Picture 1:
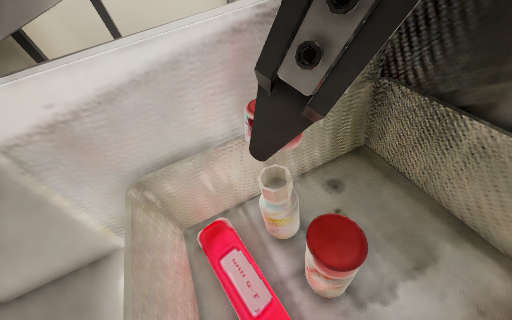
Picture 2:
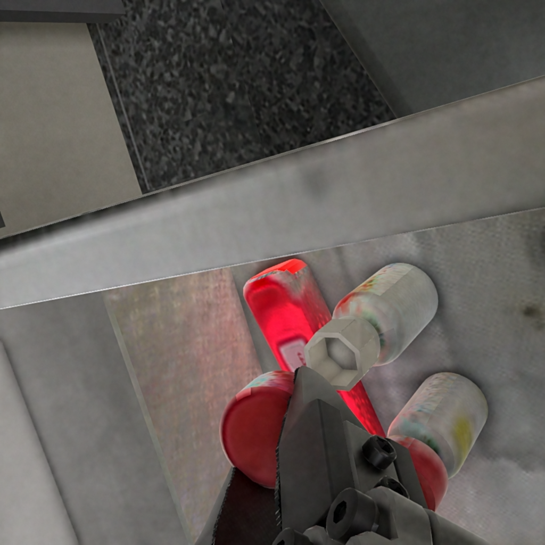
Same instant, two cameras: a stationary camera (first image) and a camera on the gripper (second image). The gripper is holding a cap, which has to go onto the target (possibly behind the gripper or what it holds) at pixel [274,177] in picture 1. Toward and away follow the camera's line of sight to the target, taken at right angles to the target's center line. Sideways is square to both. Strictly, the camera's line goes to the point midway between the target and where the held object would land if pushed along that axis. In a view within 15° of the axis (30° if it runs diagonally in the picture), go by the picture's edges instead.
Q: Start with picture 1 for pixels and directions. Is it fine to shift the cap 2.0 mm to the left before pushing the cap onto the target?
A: No. Swing the cap's rear end 11.5° to the left and 11.1° toward the viewer, pivoting on its leading end. Then make that move, and slide it straight on.
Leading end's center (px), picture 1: [272, 136]
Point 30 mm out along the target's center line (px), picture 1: [267, 133]
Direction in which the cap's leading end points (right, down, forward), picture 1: [-0.02, 0.80, 0.60]
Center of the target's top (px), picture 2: [332, 361]
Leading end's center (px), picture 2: [286, 417]
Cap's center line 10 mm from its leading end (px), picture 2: [272, 434]
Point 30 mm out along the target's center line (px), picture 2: [275, 415]
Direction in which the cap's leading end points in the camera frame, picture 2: [0.32, -0.15, 0.93]
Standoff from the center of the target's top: 28.4 mm
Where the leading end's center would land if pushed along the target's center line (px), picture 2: [339, 366]
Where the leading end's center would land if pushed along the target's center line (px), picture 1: [278, 178]
